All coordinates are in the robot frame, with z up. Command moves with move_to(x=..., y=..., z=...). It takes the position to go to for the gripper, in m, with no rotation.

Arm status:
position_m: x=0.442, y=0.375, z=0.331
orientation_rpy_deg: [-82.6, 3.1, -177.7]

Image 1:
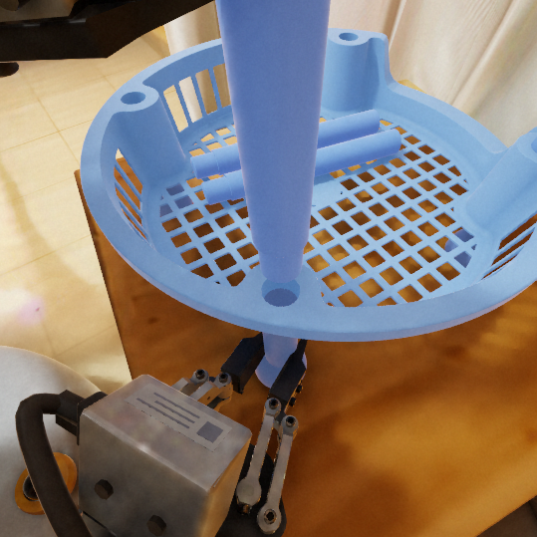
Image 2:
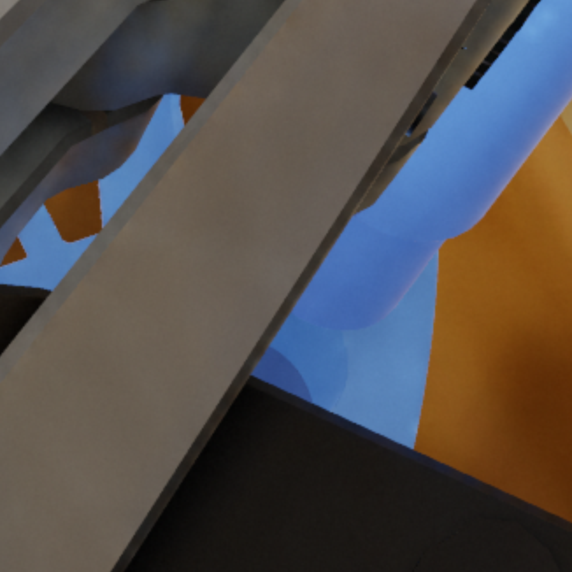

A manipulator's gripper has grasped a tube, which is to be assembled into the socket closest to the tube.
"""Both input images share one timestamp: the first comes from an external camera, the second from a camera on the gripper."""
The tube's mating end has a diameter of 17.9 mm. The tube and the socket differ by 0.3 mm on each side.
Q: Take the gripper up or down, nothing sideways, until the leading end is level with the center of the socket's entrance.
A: move_to(x=0.442, y=0.375, z=0.312)

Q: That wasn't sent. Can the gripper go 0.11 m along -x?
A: move_to(x=0.332, y=0.375, z=0.331)
